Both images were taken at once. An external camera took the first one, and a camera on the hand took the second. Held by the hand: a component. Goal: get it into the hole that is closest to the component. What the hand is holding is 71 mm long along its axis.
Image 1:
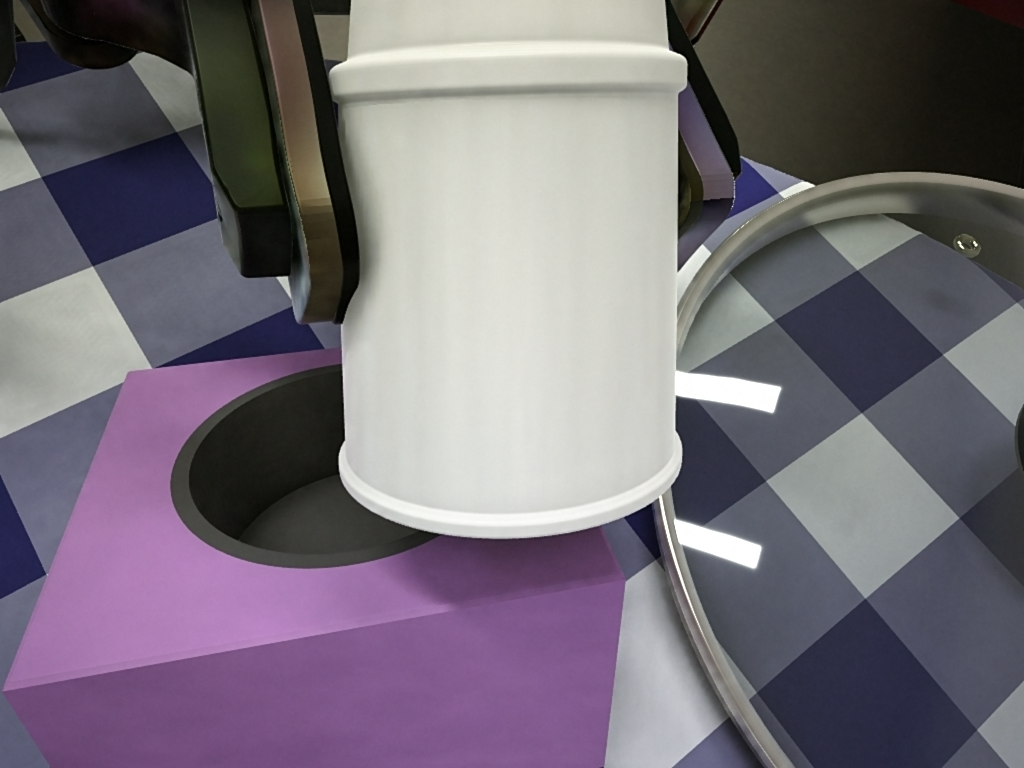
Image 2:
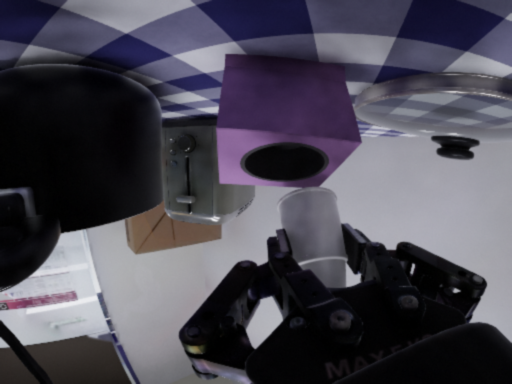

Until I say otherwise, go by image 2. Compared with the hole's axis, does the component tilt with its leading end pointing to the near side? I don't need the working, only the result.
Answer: no
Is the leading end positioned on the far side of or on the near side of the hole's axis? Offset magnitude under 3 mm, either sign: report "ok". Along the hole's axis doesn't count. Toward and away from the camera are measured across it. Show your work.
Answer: Image 2: leading end at (307, 203), hole at (284, 165)
Image 1: leading end at (511, 452), hole at (346, 446)
Let g be the gap along the axis, d the offset away from image 2's camera, and s the offset to the right in image 2
s ≈ 14.1 mm
In image 2 it looks 29.1 mm out along the axis: 0.89 g + 0.45 d - 0.02 s = 29.1
In image 1 it looks -4.8 mm out along the axis: 0.79 g - 0.59 d + 0.14 s = -4.8
Solving: g = 16.2 mm, d = 33.2 mm
So: far side
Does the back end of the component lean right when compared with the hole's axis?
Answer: yes
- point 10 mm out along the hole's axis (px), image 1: (339, 399)
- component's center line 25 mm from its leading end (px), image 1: (506, 272)
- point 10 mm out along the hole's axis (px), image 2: (285, 179)
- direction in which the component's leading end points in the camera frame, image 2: [-0.05, -0.83, 0.55]
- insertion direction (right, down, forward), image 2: [0.01, -0.94, 0.34]
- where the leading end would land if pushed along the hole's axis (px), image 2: (305, 183)
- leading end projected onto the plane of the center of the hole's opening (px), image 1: (511, 537)
